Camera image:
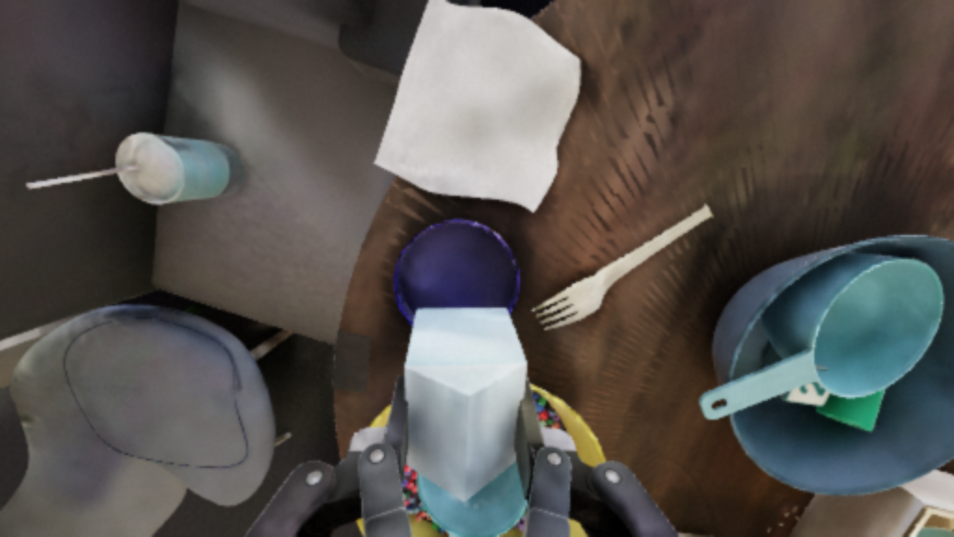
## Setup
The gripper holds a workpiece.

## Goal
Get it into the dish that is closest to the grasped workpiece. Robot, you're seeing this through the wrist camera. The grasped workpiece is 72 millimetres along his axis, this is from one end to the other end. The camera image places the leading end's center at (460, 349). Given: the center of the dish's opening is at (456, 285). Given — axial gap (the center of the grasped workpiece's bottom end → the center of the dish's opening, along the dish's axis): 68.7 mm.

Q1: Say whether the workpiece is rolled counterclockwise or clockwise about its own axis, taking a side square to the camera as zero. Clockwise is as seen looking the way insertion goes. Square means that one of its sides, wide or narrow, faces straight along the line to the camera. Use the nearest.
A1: clockwise

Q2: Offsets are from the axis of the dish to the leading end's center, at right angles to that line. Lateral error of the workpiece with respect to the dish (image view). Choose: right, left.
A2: Right

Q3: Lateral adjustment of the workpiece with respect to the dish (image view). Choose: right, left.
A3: Left

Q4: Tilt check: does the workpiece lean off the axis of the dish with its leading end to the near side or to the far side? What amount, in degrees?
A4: 5° to the near side

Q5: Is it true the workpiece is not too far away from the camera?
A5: No

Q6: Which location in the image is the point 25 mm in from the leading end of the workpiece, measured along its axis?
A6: (463, 376)

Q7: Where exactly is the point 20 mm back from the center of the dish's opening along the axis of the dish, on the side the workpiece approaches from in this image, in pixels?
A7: (454, 293)

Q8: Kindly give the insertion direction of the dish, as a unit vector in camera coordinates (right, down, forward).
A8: [0.01, -0.23, 0.97]

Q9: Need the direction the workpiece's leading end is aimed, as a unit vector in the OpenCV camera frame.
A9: [-0.10, -0.33, 0.94]

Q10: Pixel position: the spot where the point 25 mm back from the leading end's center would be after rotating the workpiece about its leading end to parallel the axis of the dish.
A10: (457, 372)

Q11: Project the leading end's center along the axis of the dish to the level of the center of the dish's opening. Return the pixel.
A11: (465, 307)
